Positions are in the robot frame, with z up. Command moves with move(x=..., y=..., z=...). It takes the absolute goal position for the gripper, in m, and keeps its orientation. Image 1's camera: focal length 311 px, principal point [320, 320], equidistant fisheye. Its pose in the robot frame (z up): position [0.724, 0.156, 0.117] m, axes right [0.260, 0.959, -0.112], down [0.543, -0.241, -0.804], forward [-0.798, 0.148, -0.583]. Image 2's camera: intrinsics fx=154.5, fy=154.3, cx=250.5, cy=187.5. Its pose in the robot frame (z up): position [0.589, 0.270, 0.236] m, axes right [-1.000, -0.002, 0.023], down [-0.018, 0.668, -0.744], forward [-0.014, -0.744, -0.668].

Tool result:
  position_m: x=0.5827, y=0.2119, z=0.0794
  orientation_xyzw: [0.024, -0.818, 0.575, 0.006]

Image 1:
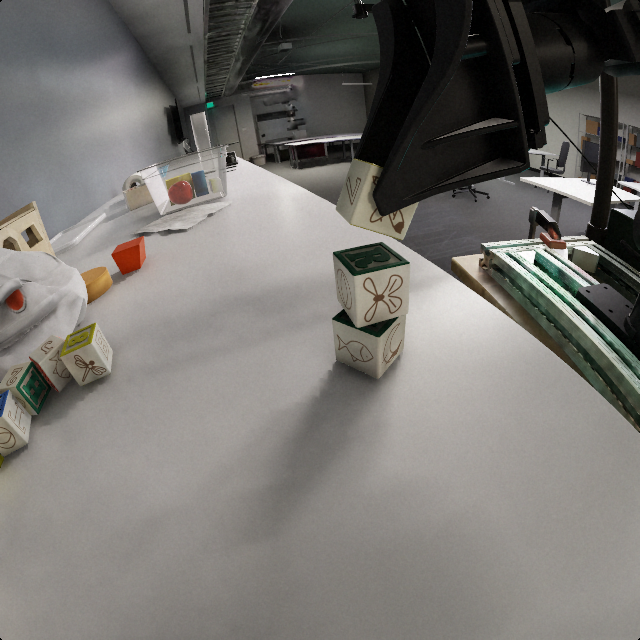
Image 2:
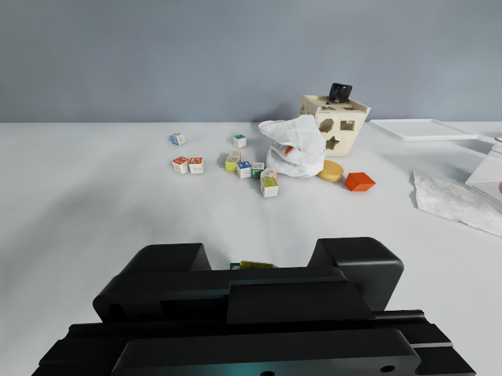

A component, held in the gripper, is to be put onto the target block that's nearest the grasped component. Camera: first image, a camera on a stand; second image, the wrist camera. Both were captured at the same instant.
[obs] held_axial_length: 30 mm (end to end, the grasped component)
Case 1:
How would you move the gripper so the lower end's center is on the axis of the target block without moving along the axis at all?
move(x=0.5954, y=0.2072, z=0.0794)
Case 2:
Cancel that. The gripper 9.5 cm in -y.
move(x=0.5827, y=0.1169, z=0.0794)
